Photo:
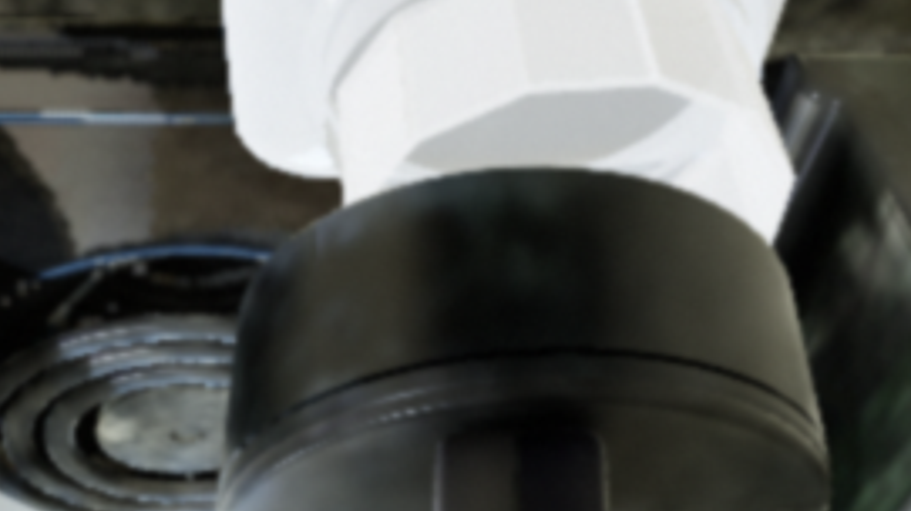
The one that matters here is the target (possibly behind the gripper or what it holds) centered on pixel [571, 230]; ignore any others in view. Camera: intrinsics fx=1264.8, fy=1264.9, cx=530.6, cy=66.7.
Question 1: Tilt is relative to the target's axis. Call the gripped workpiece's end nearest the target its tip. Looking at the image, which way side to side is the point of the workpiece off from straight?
Right
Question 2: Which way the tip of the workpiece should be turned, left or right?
It should be turned to the left.
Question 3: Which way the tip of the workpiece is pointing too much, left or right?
It points too much to the right.
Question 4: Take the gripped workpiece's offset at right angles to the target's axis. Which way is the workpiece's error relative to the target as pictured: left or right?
Left
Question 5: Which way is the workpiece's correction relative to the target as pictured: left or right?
Right
